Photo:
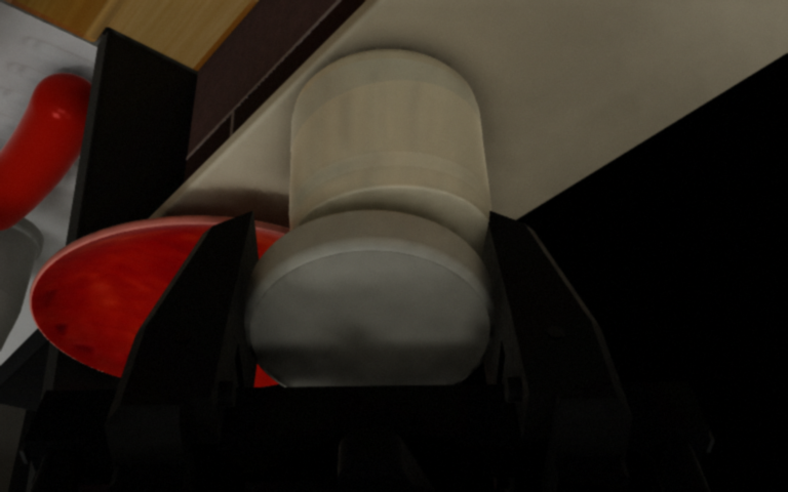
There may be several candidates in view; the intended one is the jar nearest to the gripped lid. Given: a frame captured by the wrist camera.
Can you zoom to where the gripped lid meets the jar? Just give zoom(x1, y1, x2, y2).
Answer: zoom(140, 30, 600, 490)
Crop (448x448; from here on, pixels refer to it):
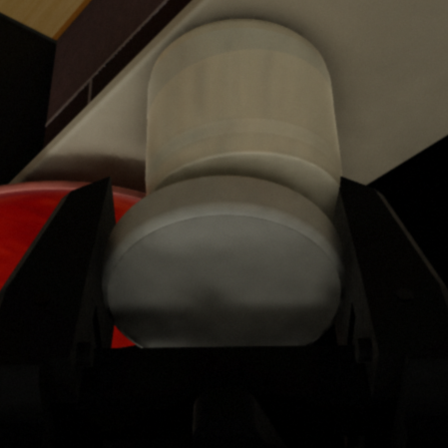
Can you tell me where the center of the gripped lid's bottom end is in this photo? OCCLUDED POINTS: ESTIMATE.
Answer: (224, 264)
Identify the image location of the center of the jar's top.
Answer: (245, 213)
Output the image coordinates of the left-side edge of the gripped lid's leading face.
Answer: (105, 267)
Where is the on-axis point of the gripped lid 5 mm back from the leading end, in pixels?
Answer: (224, 283)
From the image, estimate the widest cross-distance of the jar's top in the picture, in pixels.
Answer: 198
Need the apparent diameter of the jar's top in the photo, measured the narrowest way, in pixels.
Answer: 107
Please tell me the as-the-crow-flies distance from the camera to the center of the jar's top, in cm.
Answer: 15.4 cm
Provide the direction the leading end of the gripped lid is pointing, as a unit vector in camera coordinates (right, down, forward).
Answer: [-0.03, -0.68, 0.73]
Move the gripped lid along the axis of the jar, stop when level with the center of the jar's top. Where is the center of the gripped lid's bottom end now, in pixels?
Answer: (222, 215)
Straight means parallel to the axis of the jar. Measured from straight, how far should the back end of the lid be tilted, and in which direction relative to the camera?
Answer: 14°, away from the camera
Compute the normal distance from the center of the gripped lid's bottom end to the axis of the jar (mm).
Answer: 4
